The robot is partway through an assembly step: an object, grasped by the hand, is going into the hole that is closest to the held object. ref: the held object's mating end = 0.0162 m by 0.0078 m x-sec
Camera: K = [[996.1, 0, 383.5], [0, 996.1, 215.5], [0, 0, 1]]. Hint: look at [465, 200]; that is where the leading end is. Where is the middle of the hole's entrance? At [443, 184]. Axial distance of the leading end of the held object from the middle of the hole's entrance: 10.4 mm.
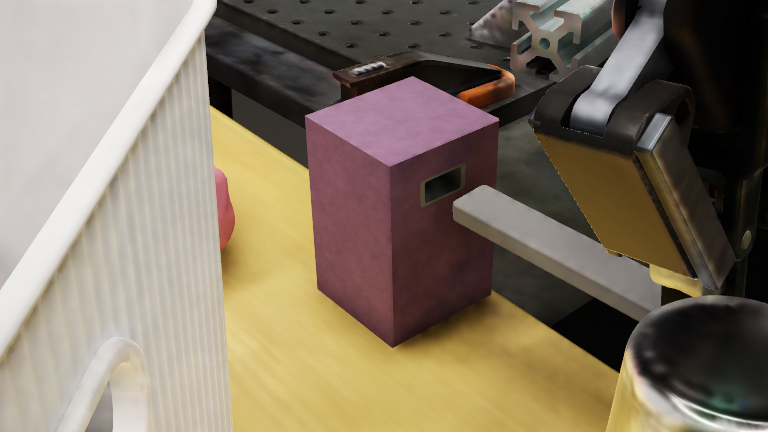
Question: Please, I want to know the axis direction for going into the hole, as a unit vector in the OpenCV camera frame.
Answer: [-0.62, -0.41, 0.66]
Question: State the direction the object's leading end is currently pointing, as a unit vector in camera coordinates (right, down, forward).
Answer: [-0.70, -0.41, 0.59]
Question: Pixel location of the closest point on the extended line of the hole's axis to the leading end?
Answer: [463, 196]
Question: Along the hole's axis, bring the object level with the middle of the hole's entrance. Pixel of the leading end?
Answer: [445, 189]
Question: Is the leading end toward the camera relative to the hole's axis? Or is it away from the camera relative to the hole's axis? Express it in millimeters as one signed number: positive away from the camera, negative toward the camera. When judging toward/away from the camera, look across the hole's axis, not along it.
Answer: 2
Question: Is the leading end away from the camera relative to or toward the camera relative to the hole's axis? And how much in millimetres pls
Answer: 2 mm away
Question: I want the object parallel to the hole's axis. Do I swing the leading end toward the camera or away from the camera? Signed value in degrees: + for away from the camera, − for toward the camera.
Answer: 5
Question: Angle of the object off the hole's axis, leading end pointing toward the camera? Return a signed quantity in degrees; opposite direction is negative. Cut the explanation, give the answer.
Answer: 5
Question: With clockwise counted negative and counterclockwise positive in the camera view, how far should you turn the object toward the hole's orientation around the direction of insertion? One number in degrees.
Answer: -5°
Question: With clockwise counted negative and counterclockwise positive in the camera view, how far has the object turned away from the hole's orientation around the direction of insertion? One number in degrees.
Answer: +5°
